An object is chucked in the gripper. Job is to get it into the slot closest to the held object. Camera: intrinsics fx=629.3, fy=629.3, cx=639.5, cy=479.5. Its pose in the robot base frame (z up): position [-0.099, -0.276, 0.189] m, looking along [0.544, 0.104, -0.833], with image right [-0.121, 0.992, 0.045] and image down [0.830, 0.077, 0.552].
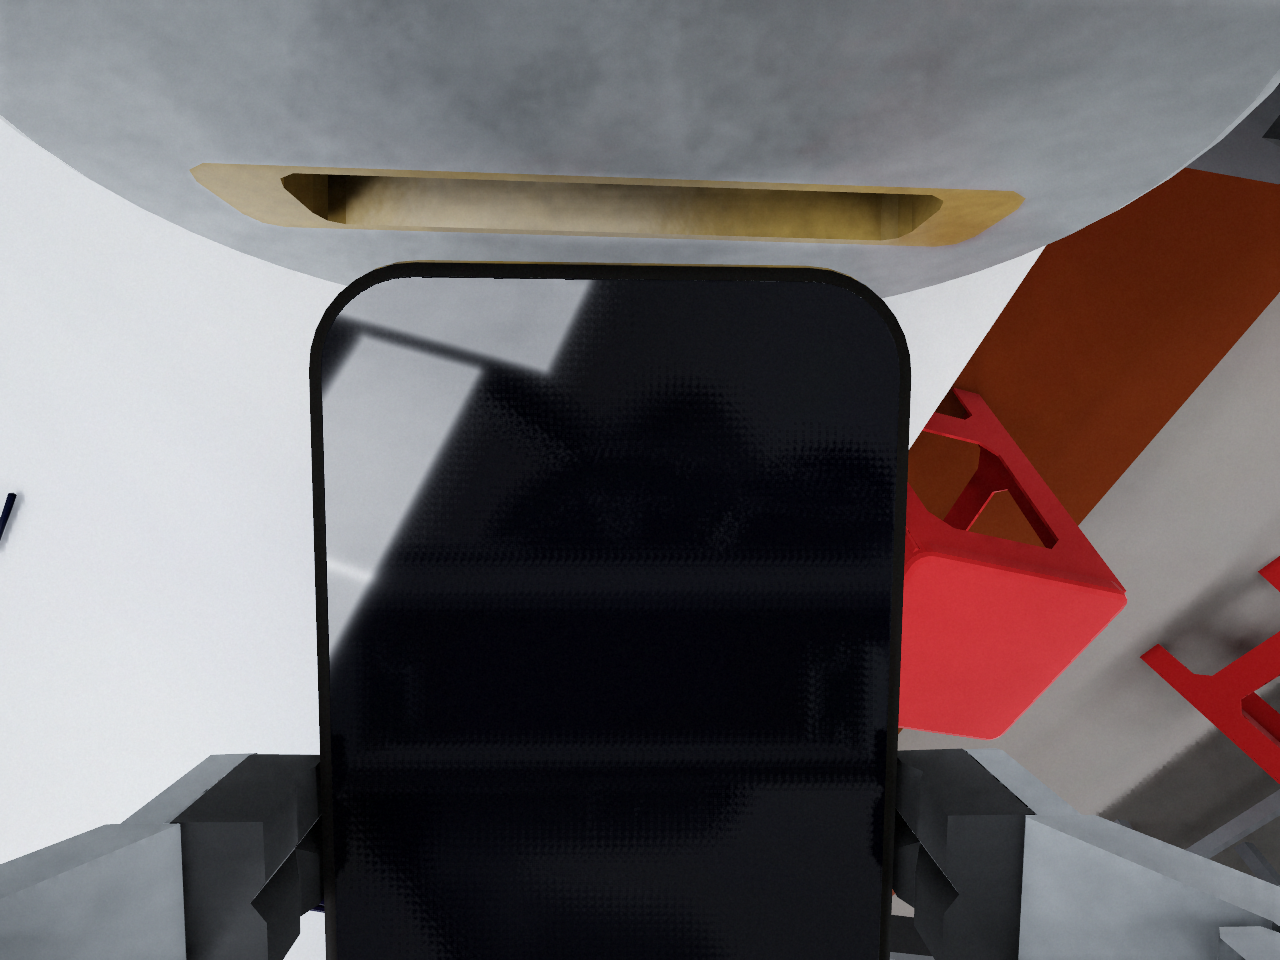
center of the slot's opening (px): x=619, y=210
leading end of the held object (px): x=615, y=268
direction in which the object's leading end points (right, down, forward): [0.01, -1.00, -0.07]
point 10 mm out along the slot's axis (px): x=618, y=294
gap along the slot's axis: 0.64 cm
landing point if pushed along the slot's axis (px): x=615, y=215

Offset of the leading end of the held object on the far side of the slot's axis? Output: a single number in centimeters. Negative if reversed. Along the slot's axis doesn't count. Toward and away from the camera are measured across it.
0.15

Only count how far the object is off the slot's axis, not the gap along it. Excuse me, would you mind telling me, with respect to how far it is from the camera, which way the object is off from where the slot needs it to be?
Too far from the camera

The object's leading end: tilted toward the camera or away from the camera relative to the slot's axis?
toward

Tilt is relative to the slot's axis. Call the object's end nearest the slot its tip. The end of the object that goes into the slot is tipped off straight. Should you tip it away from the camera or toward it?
away

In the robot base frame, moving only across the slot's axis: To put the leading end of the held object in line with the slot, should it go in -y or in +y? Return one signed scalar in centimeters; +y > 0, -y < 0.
0.04

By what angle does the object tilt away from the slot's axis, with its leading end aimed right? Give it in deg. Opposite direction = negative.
-0.4

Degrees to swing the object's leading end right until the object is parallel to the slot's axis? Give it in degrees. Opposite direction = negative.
0.4

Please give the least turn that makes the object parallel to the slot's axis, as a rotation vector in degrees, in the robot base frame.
[1, -3, 0]

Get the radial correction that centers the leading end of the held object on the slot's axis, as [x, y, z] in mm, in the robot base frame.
[-0.9, 0.4, 1.3]

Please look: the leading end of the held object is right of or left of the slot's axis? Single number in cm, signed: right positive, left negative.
-0.05

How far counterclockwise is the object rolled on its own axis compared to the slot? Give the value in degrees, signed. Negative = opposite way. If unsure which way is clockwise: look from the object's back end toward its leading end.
1.2

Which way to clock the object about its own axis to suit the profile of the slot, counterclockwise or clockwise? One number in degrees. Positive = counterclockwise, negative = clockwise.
-1.2
